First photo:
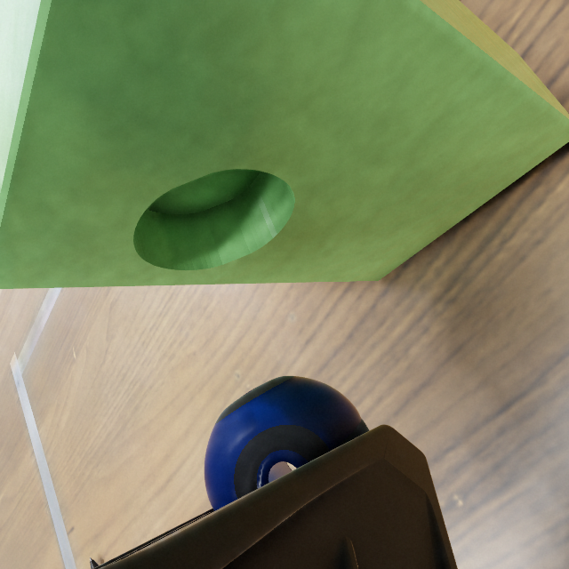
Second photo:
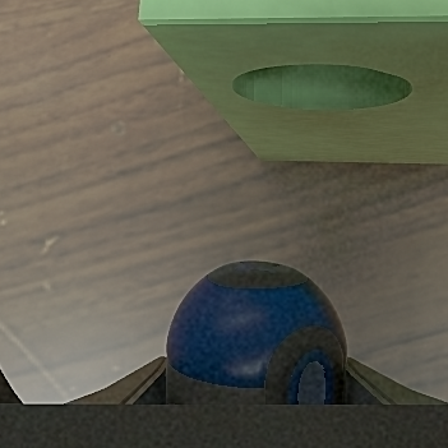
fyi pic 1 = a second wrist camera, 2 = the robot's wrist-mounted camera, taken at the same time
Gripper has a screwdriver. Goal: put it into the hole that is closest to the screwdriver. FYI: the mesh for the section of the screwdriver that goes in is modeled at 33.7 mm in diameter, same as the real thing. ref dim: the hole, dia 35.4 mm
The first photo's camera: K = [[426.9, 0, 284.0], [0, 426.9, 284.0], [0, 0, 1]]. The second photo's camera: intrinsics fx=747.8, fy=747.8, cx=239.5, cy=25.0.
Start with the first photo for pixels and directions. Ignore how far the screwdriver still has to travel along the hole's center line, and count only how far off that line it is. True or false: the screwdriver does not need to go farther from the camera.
True
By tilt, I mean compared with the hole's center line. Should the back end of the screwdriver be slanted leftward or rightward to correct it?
It should be slanted leftward.
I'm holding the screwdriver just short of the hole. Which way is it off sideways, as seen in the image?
Left.
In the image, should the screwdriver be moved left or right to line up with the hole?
Right
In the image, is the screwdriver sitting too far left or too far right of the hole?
Left
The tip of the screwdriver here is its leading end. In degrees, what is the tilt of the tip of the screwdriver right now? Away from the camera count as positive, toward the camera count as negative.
-9.8°
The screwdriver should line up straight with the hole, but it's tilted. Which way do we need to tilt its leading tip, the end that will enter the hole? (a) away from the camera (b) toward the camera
a
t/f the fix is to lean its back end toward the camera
true
